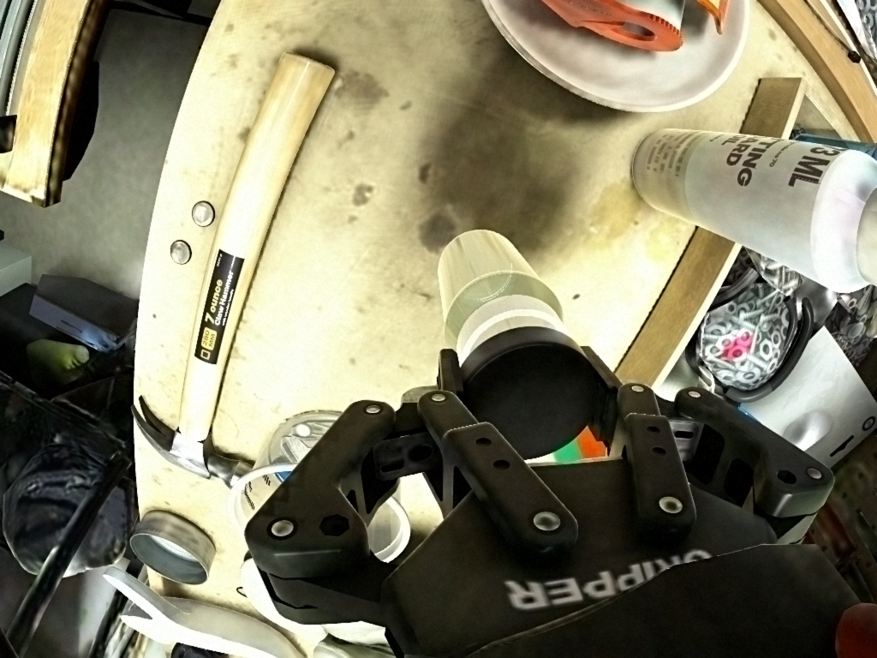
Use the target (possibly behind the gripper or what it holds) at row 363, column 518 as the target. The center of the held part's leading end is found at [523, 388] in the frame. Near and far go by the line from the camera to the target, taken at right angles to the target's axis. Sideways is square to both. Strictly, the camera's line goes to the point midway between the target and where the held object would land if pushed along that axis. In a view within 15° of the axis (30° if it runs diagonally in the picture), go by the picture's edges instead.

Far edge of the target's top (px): [535, 406]
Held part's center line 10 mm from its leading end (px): [529, 405]
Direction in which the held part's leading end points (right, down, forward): [-0.05, -0.45, 0.89]
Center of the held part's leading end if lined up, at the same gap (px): [518, 363]
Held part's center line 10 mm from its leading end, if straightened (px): [529, 405]

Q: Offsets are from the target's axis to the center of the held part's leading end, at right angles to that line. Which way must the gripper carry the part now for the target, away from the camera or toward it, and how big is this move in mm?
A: Toward the camera, 10.7 mm.

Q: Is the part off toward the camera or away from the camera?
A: away from the camera
